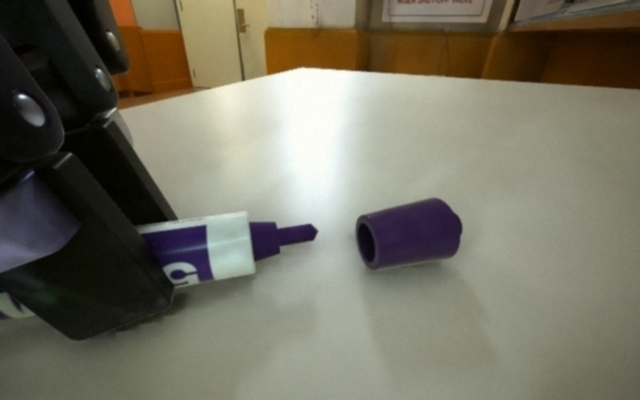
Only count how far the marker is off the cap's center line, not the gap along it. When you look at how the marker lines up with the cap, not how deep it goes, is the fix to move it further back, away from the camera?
No

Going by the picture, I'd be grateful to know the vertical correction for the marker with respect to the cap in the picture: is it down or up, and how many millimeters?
Down, 5.8 mm

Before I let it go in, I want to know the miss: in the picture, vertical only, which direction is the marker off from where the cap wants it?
Up

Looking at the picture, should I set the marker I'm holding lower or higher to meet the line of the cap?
lower
